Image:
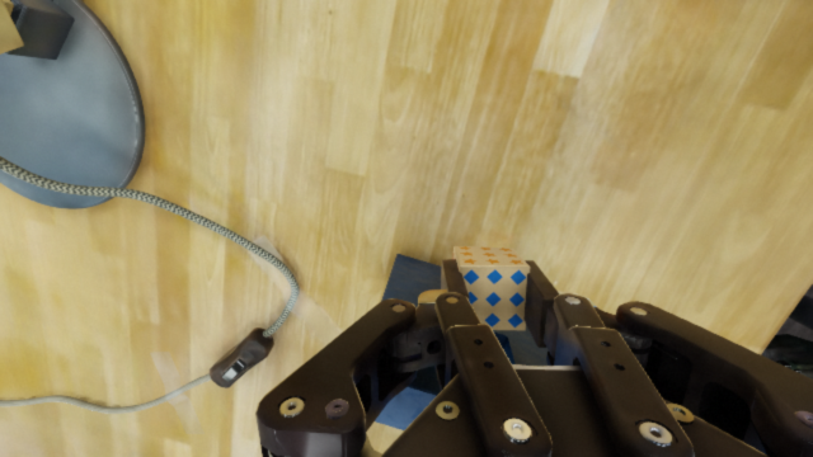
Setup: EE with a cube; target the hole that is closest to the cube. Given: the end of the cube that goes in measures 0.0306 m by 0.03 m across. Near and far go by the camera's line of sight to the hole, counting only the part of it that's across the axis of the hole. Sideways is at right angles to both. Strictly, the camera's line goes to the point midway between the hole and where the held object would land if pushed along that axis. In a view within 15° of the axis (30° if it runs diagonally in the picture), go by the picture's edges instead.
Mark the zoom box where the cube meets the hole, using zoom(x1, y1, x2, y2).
zoom(400, 210, 590, 400)
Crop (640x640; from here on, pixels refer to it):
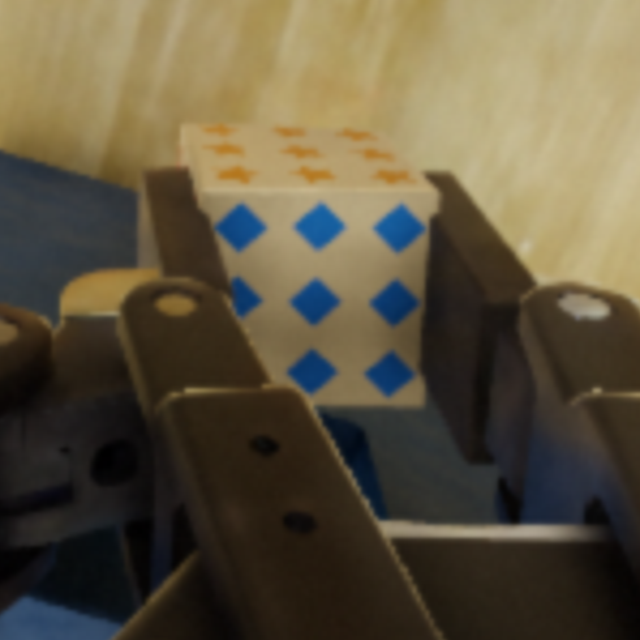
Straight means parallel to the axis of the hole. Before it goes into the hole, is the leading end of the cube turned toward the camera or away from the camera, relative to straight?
toward
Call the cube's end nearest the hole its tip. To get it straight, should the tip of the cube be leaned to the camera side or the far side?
Lean it 3° to the far side.
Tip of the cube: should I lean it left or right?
Left.
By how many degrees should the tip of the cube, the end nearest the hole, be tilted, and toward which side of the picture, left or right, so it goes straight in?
16° to the left
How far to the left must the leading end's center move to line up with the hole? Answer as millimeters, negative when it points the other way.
-4
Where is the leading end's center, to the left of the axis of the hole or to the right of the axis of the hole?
left
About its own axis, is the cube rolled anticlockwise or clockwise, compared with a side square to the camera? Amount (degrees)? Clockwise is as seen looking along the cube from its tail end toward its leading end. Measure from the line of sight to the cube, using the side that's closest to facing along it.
12 degrees anticlockwise
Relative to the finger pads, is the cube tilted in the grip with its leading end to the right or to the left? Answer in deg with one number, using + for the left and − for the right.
+2
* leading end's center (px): (286, 359)
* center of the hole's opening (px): (272, 462)
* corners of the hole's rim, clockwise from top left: (162, 365), (365, 425), (404, 577), (162, 504)
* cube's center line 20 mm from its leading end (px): (297, 226)
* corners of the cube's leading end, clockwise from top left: (170, 312), (366, 319), (424, 416), (191, 407)
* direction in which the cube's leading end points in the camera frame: [-0.03, 0.98, 0.22]
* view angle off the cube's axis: 65 degrees
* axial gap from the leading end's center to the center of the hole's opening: 15 mm
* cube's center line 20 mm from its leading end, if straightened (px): (336, 240)
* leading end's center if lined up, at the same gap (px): (308, 380)
